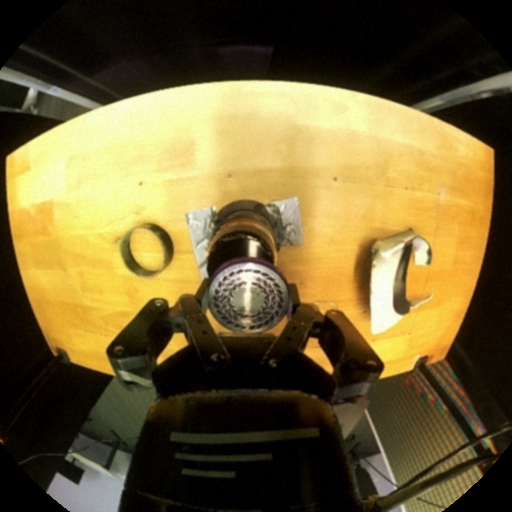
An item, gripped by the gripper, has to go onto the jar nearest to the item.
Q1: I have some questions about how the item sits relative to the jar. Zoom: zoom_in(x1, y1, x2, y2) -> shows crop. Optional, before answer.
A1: zoom_in(170, 220, 320, 370)
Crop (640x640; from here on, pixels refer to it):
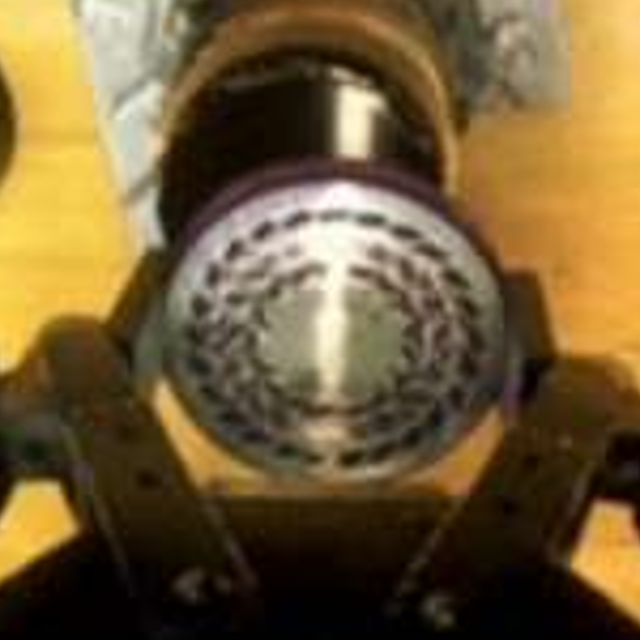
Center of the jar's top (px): [298, 216]
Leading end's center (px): [334, 324]
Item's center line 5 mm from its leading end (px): [334, 336]
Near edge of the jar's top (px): [312, 74]
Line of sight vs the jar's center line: 22°
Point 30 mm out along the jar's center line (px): [288, 280]
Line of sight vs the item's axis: 27°
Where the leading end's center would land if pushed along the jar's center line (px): [337, 275]
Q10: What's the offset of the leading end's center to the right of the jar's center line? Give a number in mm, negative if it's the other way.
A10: 9.1
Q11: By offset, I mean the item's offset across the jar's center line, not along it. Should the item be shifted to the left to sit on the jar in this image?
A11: Yes
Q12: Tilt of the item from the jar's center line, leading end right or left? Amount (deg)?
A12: 0°
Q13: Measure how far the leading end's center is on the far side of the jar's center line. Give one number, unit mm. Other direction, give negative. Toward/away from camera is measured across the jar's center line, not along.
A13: 12.3
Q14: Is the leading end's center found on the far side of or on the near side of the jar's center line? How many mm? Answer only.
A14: Far side, 12.3 mm
